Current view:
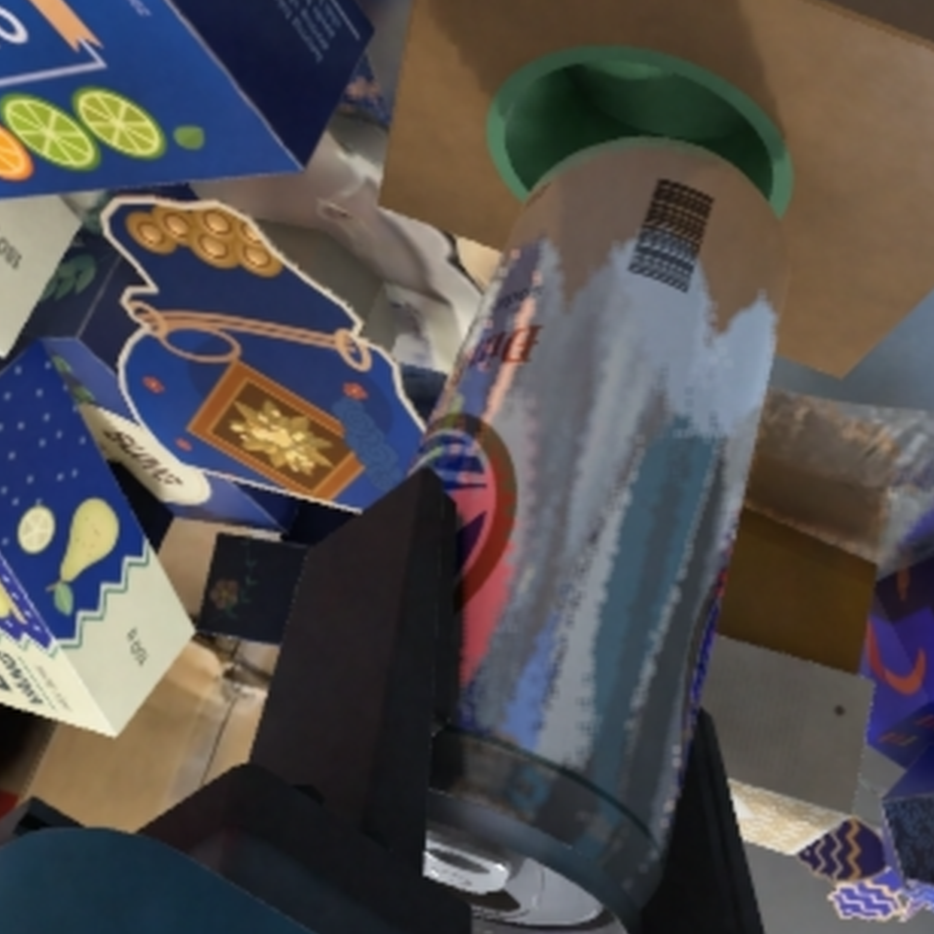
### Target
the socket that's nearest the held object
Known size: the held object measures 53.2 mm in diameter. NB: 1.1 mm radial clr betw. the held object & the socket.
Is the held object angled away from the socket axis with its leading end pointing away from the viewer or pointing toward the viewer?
Away

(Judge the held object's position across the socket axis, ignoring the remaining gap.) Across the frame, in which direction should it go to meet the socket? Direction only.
left

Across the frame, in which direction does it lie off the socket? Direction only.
right
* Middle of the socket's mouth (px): [635, 165]
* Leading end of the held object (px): [658, 233]
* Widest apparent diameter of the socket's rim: 275 px
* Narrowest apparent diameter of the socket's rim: 180 px
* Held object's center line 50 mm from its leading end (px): [598, 418]
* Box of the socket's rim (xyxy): [504, 61, 772, 251]
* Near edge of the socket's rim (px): [662, 69]
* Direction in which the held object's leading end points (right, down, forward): [0.29, -0.74, 0.60]
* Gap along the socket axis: 14 mm
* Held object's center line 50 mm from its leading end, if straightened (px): [592, 450]
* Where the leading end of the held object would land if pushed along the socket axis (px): [674, 179]
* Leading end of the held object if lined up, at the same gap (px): [617, 219]
